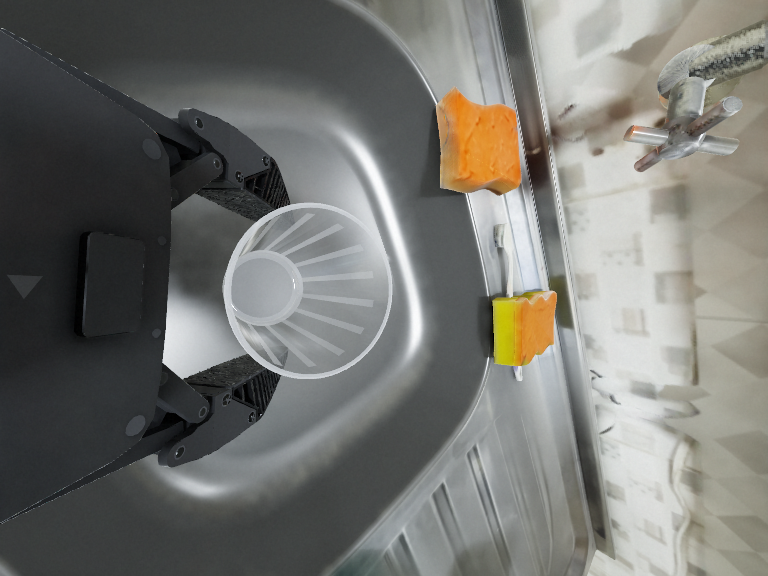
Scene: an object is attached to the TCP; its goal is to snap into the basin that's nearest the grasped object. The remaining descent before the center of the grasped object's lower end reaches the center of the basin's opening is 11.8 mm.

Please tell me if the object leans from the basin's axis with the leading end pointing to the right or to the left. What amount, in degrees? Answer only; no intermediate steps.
2 deg left
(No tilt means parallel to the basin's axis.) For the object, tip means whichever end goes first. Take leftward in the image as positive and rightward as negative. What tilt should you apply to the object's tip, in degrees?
-2°
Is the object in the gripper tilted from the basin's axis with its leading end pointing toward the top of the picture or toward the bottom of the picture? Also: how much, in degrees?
0 deg
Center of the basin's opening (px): [286, 286]
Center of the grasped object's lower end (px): [262, 287]
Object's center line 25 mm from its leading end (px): [270, 288]
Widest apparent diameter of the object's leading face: 72 px
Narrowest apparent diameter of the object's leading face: 67 px
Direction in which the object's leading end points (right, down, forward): [-0.61, -0.01, 0.80]
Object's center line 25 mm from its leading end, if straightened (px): [269, 288]
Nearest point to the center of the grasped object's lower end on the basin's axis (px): [289, 287]
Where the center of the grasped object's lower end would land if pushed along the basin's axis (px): [260, 287]
